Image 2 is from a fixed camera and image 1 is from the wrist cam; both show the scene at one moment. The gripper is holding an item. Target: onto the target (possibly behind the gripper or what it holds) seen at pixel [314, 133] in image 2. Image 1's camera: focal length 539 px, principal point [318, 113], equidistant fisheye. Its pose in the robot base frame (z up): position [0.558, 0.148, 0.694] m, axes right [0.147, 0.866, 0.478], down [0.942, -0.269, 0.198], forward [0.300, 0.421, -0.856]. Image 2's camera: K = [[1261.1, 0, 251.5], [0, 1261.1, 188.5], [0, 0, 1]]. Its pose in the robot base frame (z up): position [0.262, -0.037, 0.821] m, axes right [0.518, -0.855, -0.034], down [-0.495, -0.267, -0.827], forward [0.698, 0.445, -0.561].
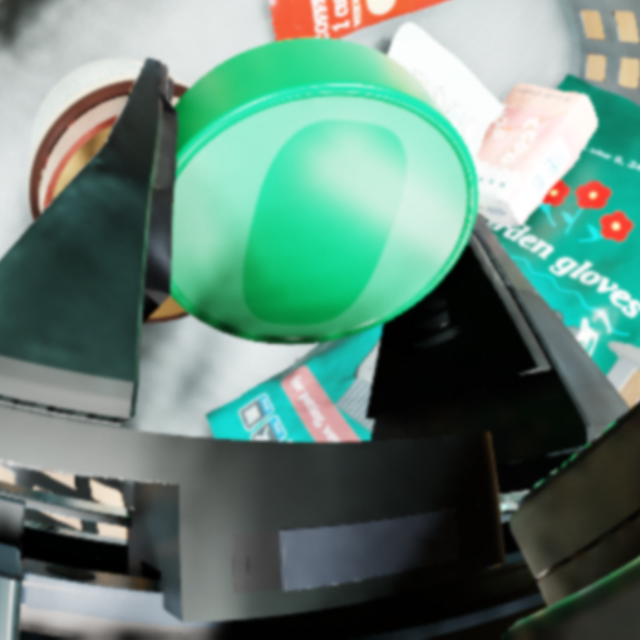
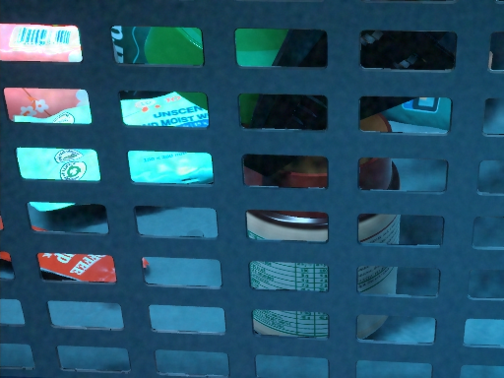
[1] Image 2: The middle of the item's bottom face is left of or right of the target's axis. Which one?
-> Left

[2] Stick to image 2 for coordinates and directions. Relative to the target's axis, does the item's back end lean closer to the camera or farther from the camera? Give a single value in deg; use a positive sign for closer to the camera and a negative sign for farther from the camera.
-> 0

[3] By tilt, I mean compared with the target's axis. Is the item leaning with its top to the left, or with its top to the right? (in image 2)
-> Top to the right

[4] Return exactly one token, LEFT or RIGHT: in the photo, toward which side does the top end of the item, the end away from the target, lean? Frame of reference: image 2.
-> RIGHT

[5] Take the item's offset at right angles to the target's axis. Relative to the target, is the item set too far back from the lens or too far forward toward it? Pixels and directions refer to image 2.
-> Too far back from the lens, 8.5 mm.
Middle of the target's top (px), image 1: [160, 222]
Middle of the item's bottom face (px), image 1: [303, 180]
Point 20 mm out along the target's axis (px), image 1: [180, 257]
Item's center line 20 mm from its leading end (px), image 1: [320, 238]
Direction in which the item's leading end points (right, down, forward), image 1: [-0.19, -0.47, 0.86]
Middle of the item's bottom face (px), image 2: [229, 73]
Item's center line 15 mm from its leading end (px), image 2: [243, 40]
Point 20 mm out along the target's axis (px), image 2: [313, 86]
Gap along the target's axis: 21.9 mm
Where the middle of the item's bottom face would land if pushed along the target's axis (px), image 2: [232, 123]
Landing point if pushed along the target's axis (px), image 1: [265, 154]

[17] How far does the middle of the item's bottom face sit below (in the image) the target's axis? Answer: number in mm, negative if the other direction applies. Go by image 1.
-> -13.8
